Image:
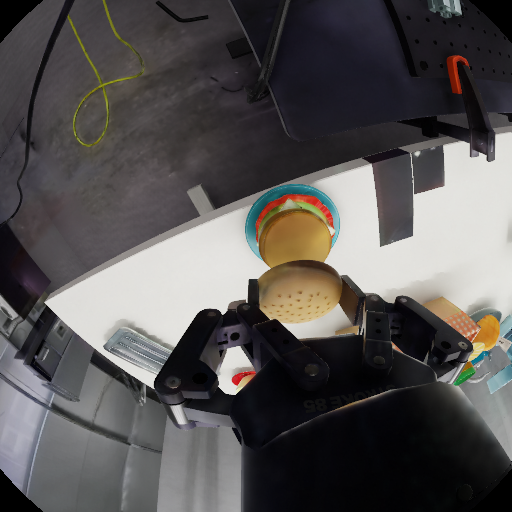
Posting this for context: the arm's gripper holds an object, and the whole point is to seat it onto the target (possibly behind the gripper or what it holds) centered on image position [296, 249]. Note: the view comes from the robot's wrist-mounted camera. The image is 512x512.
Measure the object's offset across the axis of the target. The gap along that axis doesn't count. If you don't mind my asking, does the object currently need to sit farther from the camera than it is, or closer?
closer
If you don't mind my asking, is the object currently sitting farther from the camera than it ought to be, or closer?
farther
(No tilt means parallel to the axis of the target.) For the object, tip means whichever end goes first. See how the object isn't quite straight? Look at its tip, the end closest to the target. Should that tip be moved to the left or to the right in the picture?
Left
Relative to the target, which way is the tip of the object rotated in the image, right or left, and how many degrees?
Right, 2 degrees
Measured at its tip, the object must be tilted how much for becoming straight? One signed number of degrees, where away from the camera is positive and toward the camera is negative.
+10°
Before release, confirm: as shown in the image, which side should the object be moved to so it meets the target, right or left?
Right
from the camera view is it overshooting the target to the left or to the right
to the left
